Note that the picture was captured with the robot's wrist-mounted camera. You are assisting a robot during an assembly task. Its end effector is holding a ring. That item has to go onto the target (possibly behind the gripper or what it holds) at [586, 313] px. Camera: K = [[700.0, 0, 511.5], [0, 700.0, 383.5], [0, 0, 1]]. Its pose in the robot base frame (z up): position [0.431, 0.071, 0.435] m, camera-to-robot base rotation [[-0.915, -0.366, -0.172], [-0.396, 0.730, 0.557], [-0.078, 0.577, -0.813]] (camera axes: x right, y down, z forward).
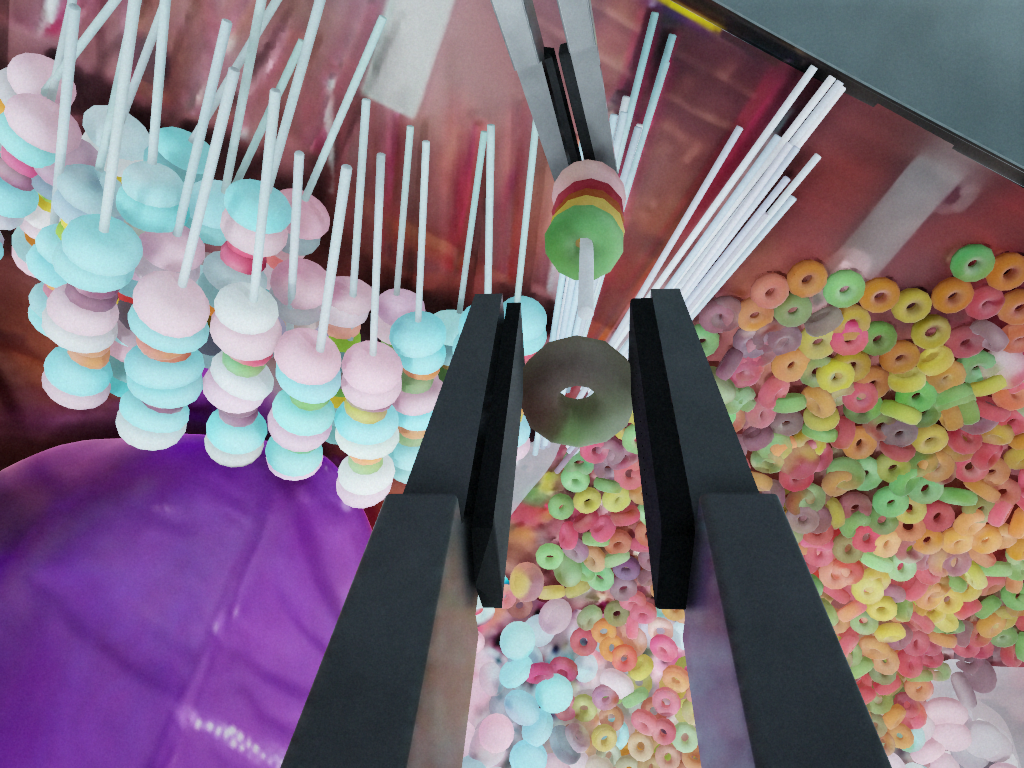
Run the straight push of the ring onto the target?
Not yet. Shift the ring 0.16 cm to the right and 0.51 cm further from the camera. Then push it straight on.
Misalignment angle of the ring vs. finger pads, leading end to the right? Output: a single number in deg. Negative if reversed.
0
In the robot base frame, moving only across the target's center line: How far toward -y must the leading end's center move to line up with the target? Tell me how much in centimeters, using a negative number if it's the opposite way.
-0.38
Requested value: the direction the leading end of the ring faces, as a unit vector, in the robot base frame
[0.01, 0.00, -1.00]
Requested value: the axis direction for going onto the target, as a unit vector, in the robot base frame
[0.00, 0.00, -1.00]
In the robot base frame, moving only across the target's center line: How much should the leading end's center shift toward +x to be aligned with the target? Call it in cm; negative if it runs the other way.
-0.37
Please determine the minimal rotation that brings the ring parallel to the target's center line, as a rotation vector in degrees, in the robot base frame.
[0, 1, 0]
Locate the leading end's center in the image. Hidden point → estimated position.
x=577, y=378
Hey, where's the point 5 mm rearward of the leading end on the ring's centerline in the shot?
x=577, y=397
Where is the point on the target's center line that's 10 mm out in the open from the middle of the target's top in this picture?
x=586, y=341
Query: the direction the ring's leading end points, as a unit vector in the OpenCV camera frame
[0.07, -0.58, 0.81]
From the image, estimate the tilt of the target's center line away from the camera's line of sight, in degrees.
30
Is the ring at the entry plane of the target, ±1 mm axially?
no
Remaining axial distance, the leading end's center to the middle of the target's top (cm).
2.91 cm
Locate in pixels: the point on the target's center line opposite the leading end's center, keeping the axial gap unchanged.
x=587, y=404
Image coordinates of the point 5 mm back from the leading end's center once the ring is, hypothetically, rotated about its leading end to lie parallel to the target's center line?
x=577, y=397
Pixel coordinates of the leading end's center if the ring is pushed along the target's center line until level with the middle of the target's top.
x=577, y=290
